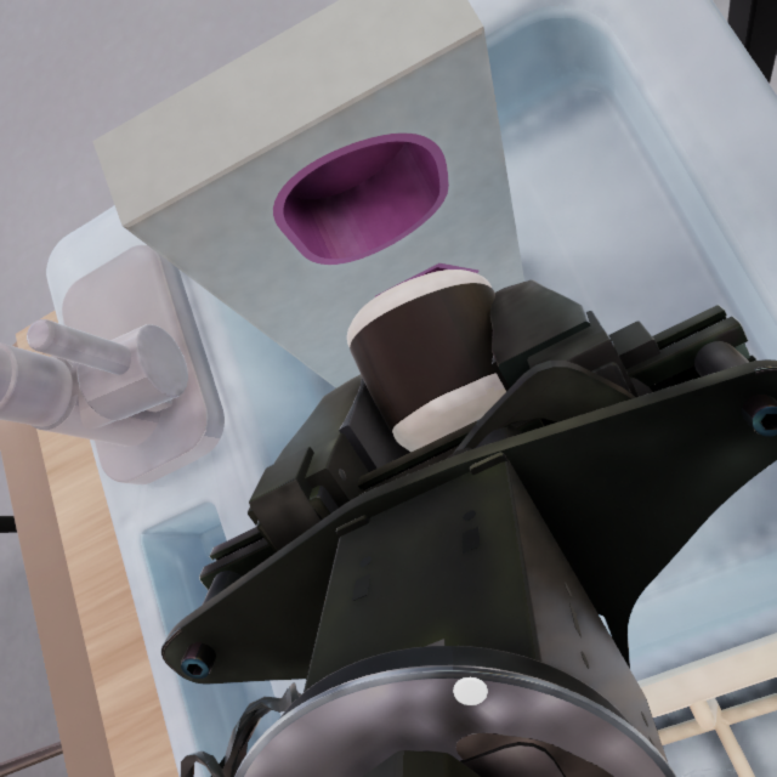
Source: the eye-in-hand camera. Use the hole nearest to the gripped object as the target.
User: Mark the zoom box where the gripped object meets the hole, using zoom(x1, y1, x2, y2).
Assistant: zoom(60, 0, 500, 440)
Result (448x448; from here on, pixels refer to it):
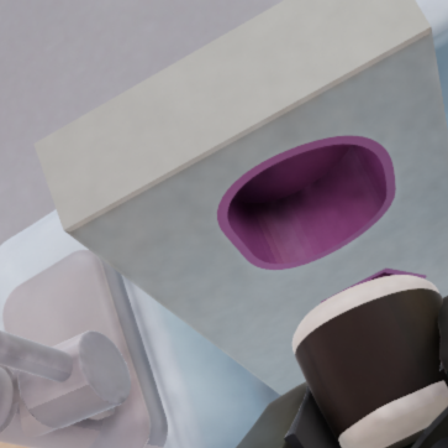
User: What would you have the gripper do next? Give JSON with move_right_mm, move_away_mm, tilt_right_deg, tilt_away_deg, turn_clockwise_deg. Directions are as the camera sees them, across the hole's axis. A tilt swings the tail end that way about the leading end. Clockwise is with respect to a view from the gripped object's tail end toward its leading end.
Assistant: {"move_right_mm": 0.2, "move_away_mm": 1.9, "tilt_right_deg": 0, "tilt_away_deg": -1, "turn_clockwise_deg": 0}
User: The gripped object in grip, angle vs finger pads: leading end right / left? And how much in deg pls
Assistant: 1° left
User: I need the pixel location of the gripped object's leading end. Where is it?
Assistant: [358, 310]
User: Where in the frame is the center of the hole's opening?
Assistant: [309, 208]
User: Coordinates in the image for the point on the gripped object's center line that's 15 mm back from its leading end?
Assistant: [385, 368]
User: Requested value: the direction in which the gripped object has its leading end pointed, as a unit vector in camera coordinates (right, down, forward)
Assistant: [-0.39, -0.87, 0.29]
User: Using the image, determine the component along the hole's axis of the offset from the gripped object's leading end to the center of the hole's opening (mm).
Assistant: 30.3
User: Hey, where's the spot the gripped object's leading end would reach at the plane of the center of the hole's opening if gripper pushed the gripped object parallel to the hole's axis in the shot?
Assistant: [307, 204]
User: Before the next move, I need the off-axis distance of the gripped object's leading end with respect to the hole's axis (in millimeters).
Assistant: 1.9
